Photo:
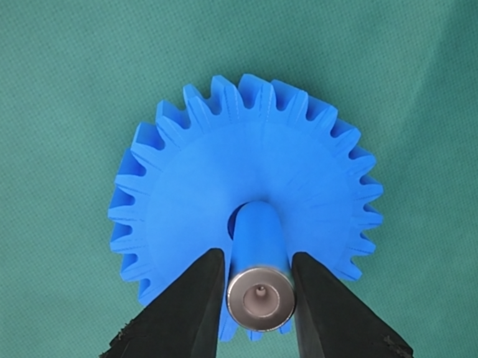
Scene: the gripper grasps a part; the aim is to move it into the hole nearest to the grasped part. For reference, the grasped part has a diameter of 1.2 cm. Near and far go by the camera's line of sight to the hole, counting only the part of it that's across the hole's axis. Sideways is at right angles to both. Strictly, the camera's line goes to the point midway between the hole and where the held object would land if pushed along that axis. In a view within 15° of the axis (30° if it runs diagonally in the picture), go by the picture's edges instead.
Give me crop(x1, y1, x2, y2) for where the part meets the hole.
crop(190, 160, 370, 340)
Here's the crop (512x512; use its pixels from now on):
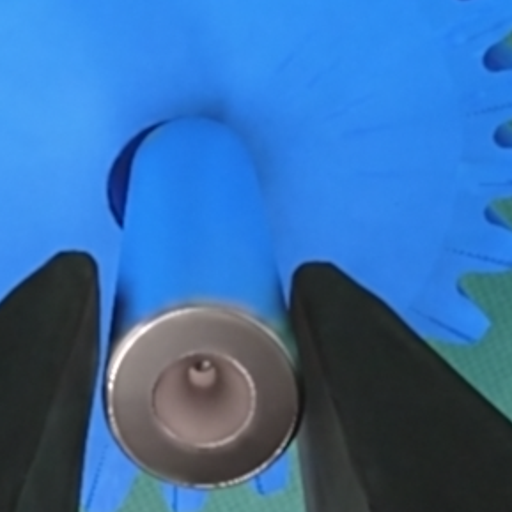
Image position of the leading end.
(192, 175)
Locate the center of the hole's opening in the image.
(178, 186)
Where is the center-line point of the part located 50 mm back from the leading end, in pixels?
(203, 399)
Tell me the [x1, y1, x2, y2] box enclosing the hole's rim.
[112, 124, 243, 246]
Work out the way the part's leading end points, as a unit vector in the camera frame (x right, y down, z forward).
[0.03, -0.17, 0.99]
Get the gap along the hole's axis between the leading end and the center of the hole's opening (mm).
4.9 mm
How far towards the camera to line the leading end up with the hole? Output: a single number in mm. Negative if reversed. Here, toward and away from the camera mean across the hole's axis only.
-2.7
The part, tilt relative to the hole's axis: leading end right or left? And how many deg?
right, 6°
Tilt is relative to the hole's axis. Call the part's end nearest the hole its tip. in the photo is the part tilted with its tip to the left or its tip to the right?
right
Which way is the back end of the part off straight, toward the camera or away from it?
Toward the camera, by 12°.
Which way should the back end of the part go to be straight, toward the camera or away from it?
Away from the camera, by 12°.
